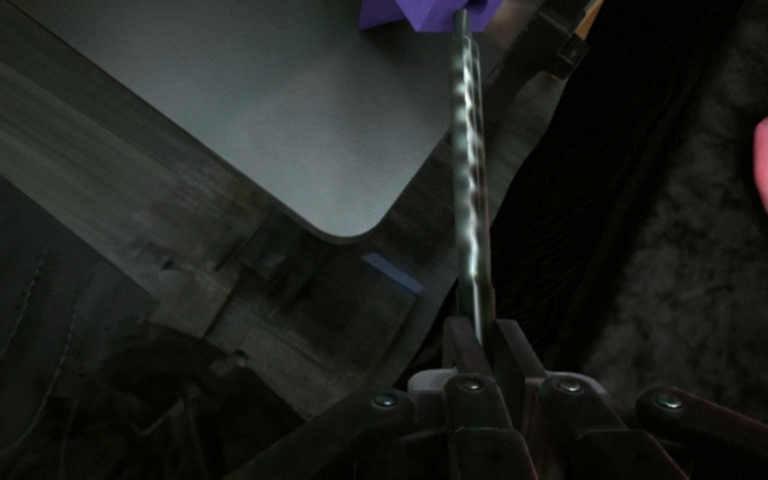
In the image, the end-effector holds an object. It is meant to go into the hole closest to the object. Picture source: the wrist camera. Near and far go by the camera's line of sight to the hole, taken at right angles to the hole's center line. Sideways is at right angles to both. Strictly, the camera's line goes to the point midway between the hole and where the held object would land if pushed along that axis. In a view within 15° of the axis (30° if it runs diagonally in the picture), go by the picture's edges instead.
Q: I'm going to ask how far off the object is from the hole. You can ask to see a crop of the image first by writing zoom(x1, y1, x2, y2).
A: zoom(360, 0, 510, 150)
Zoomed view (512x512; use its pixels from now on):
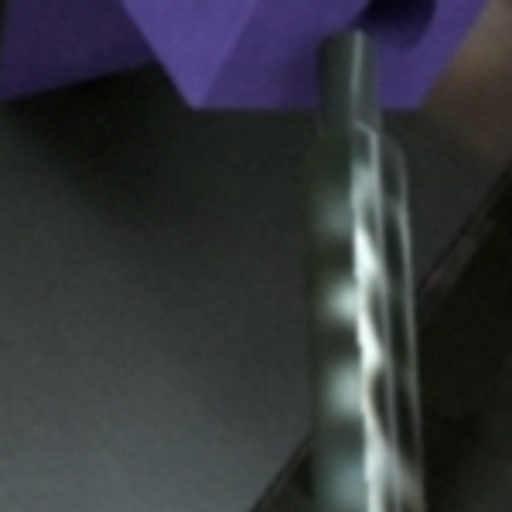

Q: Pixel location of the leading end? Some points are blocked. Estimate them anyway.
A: (345, 50)

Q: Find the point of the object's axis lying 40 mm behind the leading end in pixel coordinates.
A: (363, 412)

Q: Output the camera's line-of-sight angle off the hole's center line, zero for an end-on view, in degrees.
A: 56.8°

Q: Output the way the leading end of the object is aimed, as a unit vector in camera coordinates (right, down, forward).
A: [0.00, -0.96, 0.29]

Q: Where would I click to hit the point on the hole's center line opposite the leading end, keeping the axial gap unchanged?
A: (400, 51)

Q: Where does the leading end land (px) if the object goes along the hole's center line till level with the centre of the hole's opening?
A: (330, 29)

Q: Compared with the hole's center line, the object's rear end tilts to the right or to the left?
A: Left

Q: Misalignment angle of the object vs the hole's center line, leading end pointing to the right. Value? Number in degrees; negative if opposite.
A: +25.6

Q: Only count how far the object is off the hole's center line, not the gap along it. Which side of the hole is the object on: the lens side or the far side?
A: the lens side

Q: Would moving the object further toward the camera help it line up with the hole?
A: No

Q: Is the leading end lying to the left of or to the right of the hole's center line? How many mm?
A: Left, 4.2 mm

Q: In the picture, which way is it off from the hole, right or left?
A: left
